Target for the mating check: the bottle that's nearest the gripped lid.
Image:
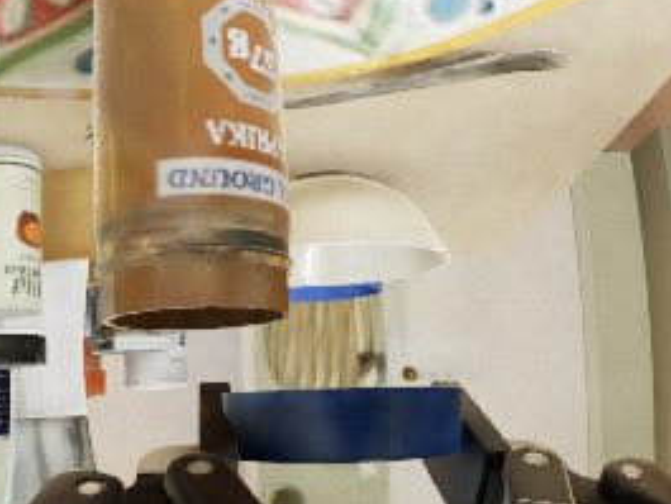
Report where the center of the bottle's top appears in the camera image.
[196, 320]
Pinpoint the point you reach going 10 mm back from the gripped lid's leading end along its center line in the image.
[343, 436]
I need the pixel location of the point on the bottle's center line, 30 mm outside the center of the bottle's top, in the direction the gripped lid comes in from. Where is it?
[201, 449]
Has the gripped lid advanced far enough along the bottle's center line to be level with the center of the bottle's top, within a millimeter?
no
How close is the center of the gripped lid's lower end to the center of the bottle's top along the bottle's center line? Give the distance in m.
0.0176 m
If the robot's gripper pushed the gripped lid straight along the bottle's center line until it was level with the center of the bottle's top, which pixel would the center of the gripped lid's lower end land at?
[337, 307]
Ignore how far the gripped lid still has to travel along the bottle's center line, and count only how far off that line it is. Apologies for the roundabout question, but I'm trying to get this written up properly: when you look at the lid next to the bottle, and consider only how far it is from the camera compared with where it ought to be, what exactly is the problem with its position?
It's too close to the camera
